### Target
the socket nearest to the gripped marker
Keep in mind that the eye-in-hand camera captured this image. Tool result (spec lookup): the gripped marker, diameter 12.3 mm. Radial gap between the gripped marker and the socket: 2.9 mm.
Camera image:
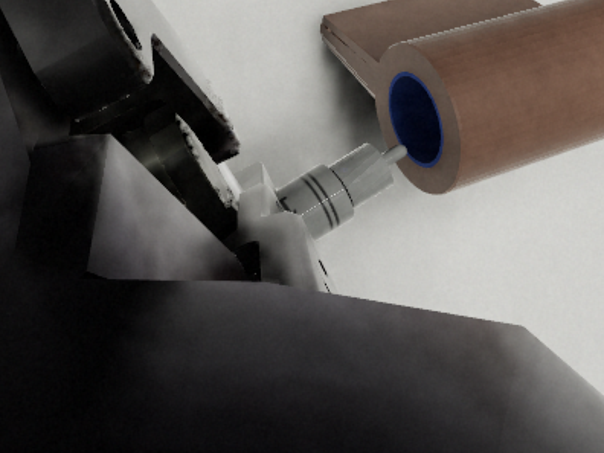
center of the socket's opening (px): (414, 119)
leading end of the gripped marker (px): (405, 147)
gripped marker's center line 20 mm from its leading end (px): (322, 199)
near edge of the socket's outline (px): (436, 112)
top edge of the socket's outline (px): (401, 76)
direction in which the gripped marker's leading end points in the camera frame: [0.83, -0.47, 0.30]
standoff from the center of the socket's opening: 3.9 mm
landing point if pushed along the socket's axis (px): (422, 142)

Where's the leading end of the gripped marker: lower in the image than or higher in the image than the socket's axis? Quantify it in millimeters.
lower, 4.8 mm

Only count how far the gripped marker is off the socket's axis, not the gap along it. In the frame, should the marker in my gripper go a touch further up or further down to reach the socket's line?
up

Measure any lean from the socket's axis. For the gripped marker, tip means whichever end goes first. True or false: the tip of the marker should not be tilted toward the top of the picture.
True

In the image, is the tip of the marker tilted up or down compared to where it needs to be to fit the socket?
up

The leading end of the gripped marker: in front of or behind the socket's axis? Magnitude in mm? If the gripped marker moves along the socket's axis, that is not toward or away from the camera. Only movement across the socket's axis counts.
in front, 0.2 mm

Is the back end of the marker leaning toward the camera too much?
No
